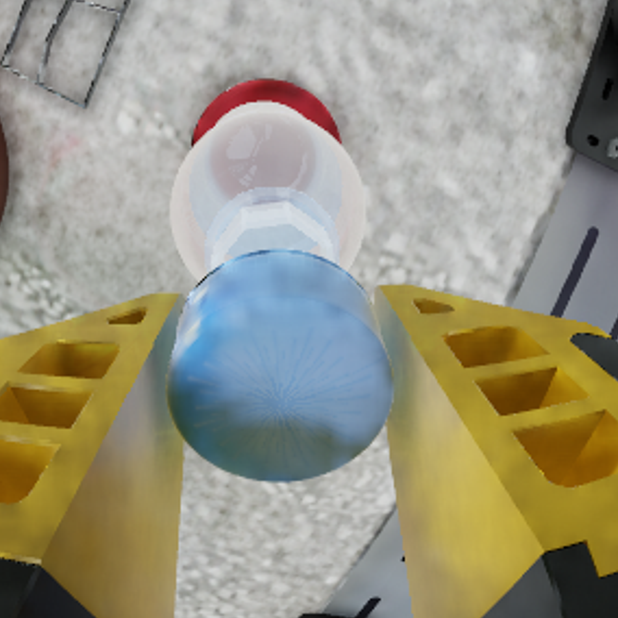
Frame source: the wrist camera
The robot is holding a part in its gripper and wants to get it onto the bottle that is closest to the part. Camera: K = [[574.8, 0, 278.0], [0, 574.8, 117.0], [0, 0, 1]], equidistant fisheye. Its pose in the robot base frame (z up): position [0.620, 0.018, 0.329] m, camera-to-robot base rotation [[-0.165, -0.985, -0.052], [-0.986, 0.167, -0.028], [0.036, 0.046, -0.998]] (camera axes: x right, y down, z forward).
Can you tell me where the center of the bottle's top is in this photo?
(274,278)
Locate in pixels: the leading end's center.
(278,339)
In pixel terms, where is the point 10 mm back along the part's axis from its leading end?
(279,370)
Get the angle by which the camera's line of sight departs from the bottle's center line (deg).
19
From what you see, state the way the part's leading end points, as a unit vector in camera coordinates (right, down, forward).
[-0.02, -0.10, 0.99]
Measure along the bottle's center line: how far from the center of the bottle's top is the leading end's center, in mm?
25.7 mm
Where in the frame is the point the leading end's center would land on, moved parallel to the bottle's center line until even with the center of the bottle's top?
(273,287)
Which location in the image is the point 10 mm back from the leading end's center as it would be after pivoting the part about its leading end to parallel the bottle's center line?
(280,367)
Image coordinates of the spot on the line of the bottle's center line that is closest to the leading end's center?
(279,329)
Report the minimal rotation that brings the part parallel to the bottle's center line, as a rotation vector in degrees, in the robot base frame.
[2, 3, 0]
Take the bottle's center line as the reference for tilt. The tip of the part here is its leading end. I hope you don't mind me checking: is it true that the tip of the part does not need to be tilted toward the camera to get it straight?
Yes
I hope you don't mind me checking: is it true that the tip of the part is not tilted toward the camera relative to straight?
No
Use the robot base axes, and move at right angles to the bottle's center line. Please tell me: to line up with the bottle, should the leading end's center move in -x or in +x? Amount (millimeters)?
1.7 mm +x
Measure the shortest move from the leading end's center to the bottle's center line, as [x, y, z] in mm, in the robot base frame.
[1.7, -0.5, 0.0]
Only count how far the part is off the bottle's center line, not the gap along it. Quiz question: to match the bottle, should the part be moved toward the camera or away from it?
Toward it
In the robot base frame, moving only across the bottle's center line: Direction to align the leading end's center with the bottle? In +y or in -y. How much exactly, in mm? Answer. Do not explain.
0.5 mm -y
